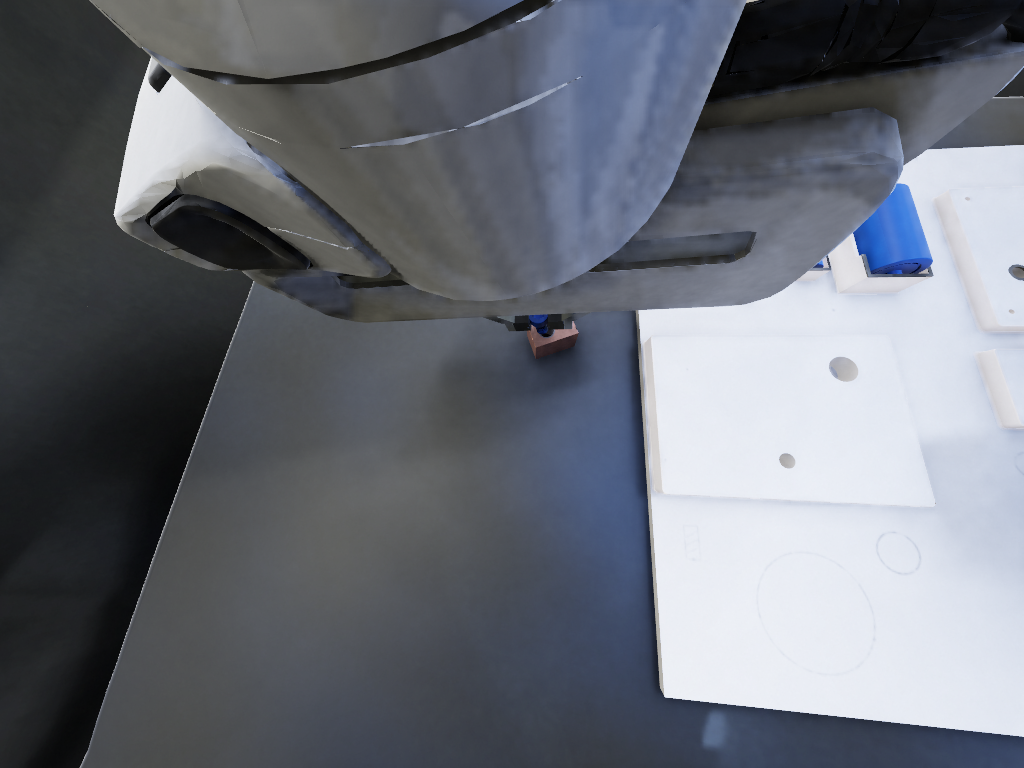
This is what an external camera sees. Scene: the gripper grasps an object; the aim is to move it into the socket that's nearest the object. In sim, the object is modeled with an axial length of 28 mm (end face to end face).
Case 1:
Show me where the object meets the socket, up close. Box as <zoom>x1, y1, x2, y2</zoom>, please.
<zoom>510, 280, 610, 380</zoom>
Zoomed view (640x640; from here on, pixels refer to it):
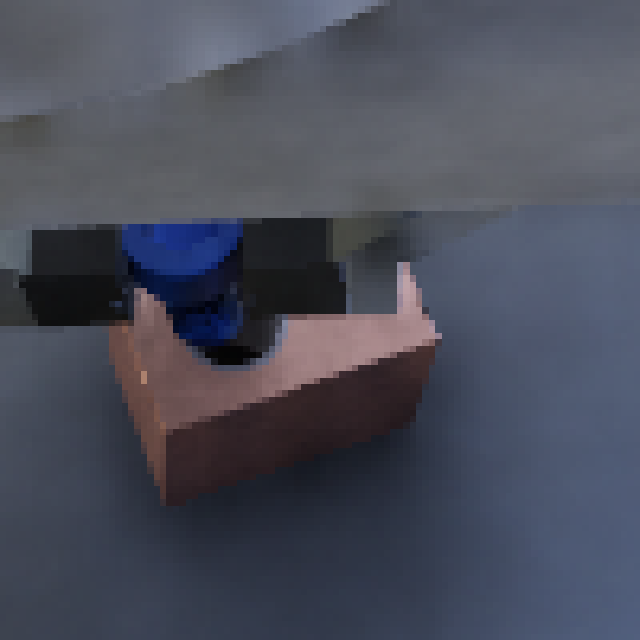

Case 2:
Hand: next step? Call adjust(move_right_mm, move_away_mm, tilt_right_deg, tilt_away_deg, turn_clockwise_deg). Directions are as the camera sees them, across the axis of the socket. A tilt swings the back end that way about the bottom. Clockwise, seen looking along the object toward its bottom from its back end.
adjust(2.9, 0.0, 5, 4, 0)
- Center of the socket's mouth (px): (234, 324)
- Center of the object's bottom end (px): (208, 314)
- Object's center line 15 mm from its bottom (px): (197, 263)
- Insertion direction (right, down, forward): [0.08, 0.24, 0.97]
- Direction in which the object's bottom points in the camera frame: [0.17, 0.17, 0.97]
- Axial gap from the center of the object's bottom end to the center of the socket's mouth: 2.3 mm
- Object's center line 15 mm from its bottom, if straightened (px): (210, 252)
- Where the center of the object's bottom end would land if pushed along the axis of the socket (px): (207, 322)
